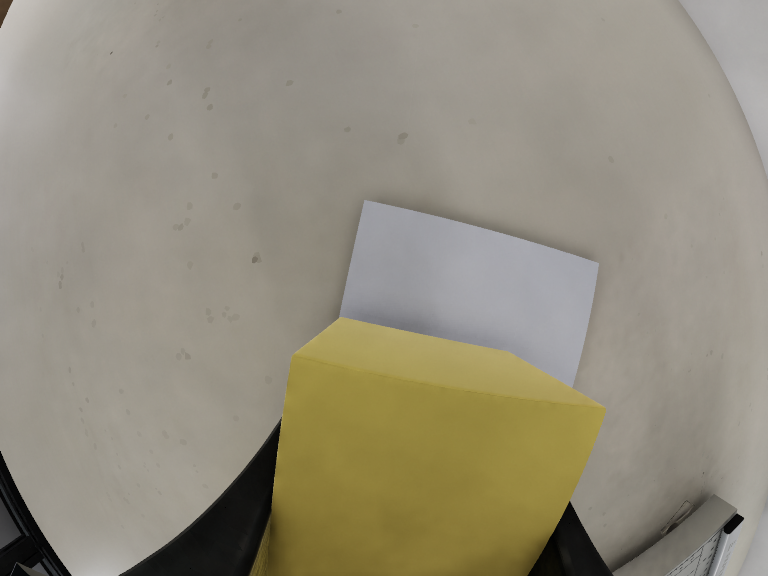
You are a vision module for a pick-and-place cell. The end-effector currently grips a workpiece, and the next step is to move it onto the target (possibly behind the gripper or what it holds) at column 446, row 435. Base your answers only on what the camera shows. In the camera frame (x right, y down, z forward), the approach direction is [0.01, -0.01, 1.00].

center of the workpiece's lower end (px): (407, 416)
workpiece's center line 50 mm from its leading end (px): (421, 503)
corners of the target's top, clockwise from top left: (363, 200), (599, 261), (492, 574), (297, 552)
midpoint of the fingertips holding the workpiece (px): (414, 448)
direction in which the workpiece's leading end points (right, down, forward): [0.00, -0.02, 1.00]
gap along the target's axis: 19 mm
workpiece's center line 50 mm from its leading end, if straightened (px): (420, 501)
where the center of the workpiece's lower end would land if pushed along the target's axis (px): (404, 398)
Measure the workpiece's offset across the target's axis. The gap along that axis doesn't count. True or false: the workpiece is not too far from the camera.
True
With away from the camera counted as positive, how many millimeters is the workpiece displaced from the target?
-21 mm
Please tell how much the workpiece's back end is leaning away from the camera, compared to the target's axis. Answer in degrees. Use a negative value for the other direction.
+1
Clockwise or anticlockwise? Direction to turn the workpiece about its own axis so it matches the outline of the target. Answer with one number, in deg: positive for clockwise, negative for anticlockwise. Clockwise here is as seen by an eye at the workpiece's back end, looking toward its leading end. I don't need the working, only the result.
0
